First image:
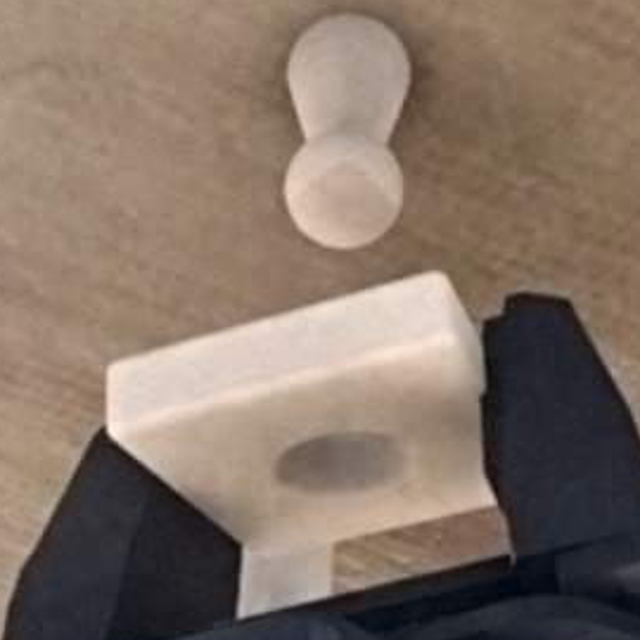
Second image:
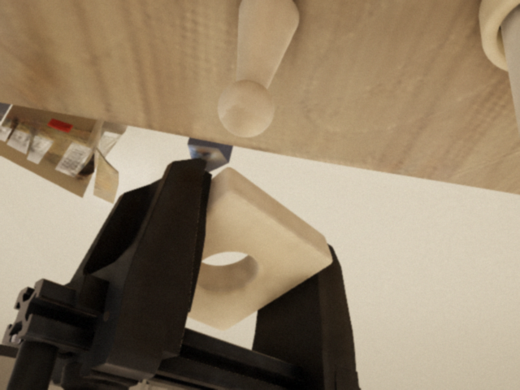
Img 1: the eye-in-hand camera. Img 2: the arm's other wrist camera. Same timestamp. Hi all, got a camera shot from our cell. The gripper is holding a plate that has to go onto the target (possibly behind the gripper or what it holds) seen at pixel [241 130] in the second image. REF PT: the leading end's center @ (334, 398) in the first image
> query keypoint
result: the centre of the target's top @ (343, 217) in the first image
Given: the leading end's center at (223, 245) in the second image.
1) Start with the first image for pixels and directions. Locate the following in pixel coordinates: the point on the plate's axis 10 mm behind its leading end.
(341, 465)
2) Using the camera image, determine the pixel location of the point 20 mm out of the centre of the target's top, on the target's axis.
(340, 281)
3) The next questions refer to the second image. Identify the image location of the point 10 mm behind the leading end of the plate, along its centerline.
(227, 273)
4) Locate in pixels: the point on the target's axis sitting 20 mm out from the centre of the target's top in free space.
(229, 177)
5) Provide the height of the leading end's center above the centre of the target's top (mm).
44.2
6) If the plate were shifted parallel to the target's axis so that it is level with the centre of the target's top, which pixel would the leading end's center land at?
(250, 129)
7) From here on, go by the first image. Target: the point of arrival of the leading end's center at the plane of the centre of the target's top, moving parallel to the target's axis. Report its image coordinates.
(341, 235)
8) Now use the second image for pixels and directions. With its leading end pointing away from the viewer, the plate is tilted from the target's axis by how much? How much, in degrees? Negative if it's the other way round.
18
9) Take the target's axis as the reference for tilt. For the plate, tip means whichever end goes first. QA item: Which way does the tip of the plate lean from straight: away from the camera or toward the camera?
The tip leans 18° away from the camera.
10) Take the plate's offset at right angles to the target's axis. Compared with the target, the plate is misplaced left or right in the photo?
Right
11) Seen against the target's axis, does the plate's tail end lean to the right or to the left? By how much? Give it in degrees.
16° right
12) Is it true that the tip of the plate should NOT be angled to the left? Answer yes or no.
yes
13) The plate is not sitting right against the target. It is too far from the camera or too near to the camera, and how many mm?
Too near to the camera, by 1.5 mm.
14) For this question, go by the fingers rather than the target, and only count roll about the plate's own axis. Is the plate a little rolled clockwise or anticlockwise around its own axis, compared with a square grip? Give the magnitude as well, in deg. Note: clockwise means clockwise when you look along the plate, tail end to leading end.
2° clockwise
